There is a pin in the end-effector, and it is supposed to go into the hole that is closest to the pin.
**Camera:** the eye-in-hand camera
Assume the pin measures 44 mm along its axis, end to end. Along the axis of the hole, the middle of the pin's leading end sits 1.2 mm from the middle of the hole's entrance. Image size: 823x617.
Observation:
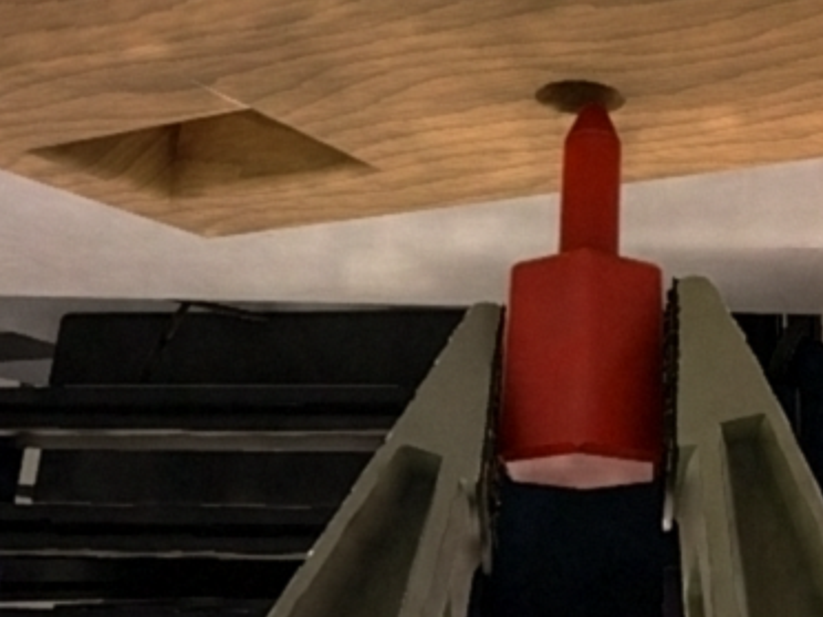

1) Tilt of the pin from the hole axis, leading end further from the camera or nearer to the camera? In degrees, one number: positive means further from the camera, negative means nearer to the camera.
7
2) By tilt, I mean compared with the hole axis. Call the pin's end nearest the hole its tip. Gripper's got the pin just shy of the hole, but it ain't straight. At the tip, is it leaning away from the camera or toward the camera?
Away
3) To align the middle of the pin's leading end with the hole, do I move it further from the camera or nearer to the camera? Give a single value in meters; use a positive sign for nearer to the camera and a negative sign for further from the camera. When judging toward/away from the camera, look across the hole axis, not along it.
0.000
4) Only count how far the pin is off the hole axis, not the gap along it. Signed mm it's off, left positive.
-2 mm
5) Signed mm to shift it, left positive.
2 mm
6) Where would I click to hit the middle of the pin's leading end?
(593, 107)
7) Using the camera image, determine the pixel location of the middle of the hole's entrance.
(580, 98)
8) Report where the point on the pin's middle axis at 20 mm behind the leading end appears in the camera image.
(588, 260)
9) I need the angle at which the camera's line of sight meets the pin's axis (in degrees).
61
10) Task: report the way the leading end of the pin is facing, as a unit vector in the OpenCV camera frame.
[-0.01, -0.90, 0.44]
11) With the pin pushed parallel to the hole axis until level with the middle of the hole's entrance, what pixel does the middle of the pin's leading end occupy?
(594, 99)
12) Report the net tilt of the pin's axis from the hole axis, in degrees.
7
